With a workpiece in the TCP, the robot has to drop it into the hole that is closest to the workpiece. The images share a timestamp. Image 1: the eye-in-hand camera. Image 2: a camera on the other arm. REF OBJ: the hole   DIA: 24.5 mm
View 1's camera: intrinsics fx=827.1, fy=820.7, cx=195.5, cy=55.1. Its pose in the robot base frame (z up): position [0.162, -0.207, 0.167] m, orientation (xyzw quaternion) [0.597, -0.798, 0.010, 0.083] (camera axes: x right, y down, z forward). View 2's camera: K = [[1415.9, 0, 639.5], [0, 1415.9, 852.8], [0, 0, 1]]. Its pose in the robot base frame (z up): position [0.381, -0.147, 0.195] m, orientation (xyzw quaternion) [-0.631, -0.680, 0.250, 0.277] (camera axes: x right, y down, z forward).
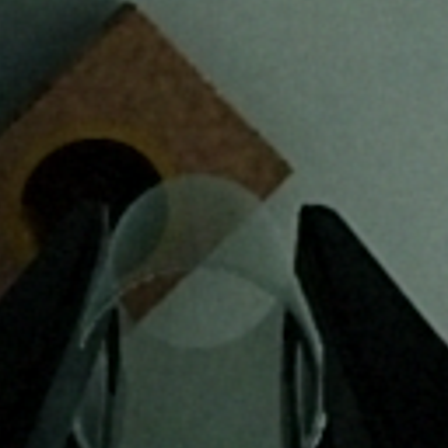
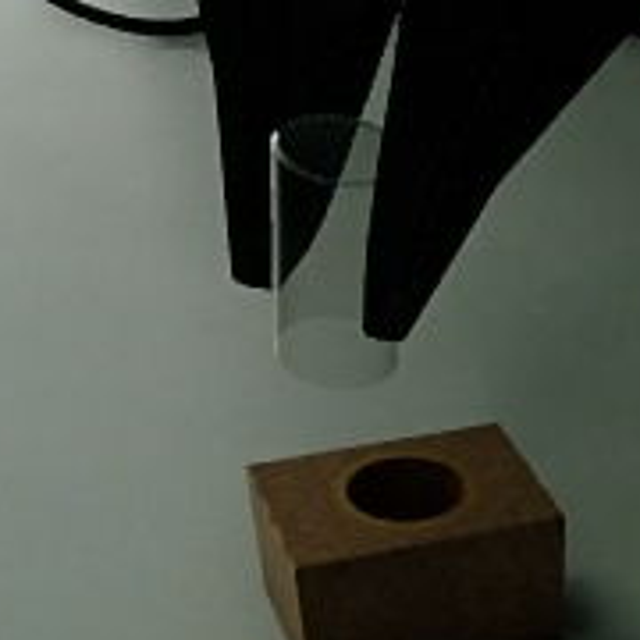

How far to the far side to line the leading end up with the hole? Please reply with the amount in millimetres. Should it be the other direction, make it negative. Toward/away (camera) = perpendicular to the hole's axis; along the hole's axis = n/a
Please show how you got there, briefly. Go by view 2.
View 2: leading end at (336, 352), hole at (406, 488)
View 1: leading end at (197, 261), hole at (94, 211)
Let g be the gap along the axis, d the offset away from view 2's camera, and s the offset to the right in view 2
s ≈ -11.5 mm
In view 2 it looks 26.0 mm out along the axis: 0.85 g + 0.53 d + 0.01 s = 26.0
In view 1 it looks 8.2 mm out along the axis: 0.27 g + 0.88 d + 0.4 s = 8.2
Solving: g = 26.8 mm, d = 6.3 mm
Answer: -6.3
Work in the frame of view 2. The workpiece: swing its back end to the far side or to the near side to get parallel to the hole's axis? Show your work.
If it were straight, the workpiece would be seen about 63° from end-on
It's seen about 56° from end-on
Its back end leans 63 - 56 = 7° to the near side, so its leading end points to the far side
Answer: far side
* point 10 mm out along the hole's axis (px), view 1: (96, 228)
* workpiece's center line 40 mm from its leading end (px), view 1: (196, 388)
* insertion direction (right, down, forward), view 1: [-0.14, -0.08, 0.99]
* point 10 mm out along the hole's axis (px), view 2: (403, 445)
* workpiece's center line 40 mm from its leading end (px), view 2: (340, 150)
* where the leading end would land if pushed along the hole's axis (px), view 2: (348, 473)
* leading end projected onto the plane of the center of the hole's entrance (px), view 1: (173, 208)
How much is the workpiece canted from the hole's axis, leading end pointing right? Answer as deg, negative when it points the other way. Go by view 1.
+7
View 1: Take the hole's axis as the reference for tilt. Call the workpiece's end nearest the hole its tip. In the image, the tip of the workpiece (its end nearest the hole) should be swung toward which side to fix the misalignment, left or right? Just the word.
left
